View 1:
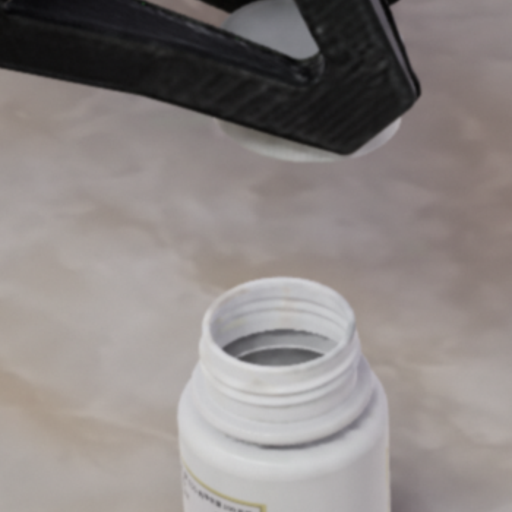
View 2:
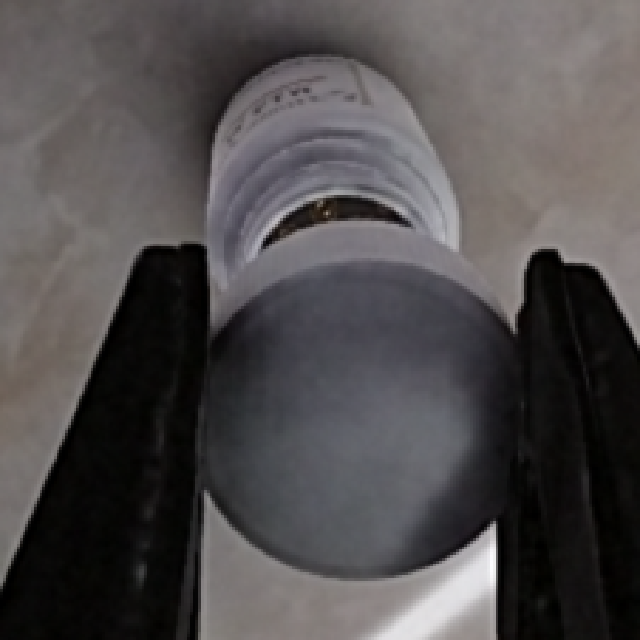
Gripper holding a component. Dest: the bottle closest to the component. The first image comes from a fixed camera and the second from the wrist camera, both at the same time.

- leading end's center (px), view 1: [306, 112]
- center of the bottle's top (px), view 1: [278, 322]
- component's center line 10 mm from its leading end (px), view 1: [309, 55]
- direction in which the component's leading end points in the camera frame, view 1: [-0.07, 0.81, 0.58]
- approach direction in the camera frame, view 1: [0.00, 0.79, 0.62]
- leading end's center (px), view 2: [356, 374]
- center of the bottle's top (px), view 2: [342, 283]
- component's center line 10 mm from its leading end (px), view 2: [362, 416]
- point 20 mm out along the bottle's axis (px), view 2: [355, 349]
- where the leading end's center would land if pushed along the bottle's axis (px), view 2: [330, 237]
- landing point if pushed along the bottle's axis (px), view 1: [314, 313]
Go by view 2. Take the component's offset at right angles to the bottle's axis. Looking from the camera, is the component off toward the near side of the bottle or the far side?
Near side
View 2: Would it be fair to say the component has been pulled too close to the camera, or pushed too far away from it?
pulled
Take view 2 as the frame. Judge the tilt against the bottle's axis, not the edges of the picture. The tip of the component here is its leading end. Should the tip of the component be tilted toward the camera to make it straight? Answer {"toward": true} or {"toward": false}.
{"toward": true}
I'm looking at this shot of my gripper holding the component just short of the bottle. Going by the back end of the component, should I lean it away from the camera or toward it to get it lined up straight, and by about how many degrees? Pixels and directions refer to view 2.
Away from the camera, 5°
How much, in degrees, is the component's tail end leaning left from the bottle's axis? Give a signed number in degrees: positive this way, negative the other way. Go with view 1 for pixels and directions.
-4
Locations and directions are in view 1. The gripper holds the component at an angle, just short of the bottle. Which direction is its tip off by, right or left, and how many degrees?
Left, 4 degrees
